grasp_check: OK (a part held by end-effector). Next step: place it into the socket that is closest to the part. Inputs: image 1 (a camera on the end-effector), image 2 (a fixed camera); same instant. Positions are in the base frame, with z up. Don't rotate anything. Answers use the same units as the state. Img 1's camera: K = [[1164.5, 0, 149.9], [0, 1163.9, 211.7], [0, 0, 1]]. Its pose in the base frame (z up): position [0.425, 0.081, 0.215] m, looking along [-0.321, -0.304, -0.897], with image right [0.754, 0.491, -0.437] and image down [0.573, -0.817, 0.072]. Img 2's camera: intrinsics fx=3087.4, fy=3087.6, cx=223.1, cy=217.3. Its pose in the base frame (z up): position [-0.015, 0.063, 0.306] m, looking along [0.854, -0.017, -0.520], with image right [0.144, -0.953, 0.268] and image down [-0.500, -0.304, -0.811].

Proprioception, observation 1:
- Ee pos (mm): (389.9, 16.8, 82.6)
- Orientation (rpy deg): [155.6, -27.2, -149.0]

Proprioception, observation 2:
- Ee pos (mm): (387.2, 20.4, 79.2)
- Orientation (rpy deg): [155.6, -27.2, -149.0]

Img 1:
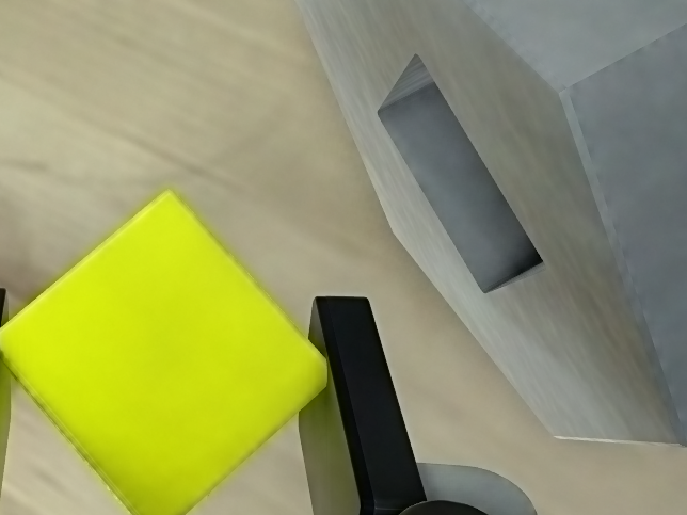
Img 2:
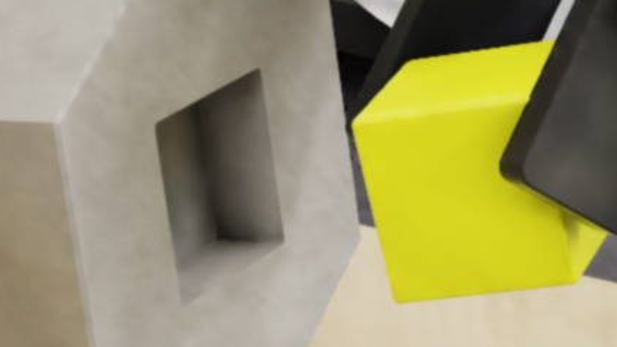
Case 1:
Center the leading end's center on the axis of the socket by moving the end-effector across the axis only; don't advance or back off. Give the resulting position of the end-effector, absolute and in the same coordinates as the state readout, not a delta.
(386.4, 19.7, 77.3)
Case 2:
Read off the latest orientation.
[155.6, -27.2, -149.0]
